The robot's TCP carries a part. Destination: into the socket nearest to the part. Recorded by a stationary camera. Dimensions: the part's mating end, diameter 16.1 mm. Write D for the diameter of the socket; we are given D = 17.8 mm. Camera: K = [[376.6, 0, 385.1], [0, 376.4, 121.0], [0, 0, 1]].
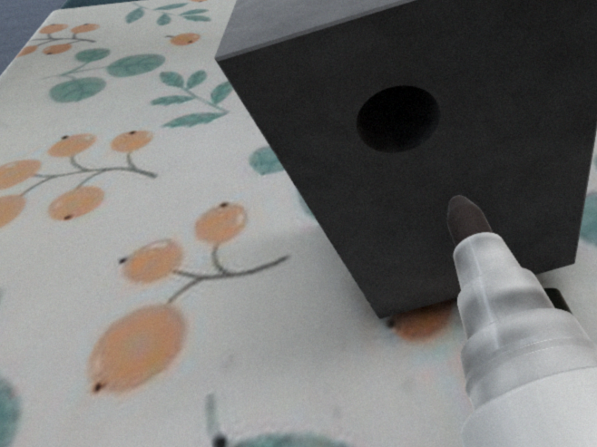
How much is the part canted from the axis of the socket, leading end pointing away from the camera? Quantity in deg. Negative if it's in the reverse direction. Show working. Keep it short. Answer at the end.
If it were straight, the part would be seen about 54° from end-on
It's seen about 50° from end-on
Its tail end leans 54 - 50 = 4° nearer to the camera, so its leading end points further from the camera
So: 4
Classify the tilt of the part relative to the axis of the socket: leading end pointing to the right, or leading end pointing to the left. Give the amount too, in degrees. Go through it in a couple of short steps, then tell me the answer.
Leading end at [456, 200]
20 mm back along its center line: [518, 343]
If it were straight, that would be at [515, 349]
The difference has a component of 4.3 px to the right
At about 9.81 px/mm, that's 4.3 / 9.81 = 0.4 mm
Its tail end leans asin(0.4 / 20) = 1° that way, so its leading end points to the left
So: 1° left
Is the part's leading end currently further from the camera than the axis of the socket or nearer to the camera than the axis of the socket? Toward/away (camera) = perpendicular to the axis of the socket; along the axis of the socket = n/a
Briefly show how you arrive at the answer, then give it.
Leading end at [456, 200], socket at [398, 121]
Gap along the axis ≈ 27.1 mm
Pushed straight in, it lands at [415, 94]
Its miss has a component of 19.7 px nearer to the camera
Scale that way ≈ 3.81 px/mm
Offset = 19.7 / 3.81 = 5.2 mm
So: Nearer
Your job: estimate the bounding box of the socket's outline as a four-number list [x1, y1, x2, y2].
[356, 85, 440, 152]
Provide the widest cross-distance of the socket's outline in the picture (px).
85
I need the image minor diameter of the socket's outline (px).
65
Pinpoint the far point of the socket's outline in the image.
[409, 149]
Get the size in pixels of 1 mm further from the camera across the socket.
3.6
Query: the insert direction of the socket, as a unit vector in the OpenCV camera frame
[-0.16, -0.62, 0.77]
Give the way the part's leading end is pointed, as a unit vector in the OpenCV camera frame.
[-0.16, -0.56, 0.82]
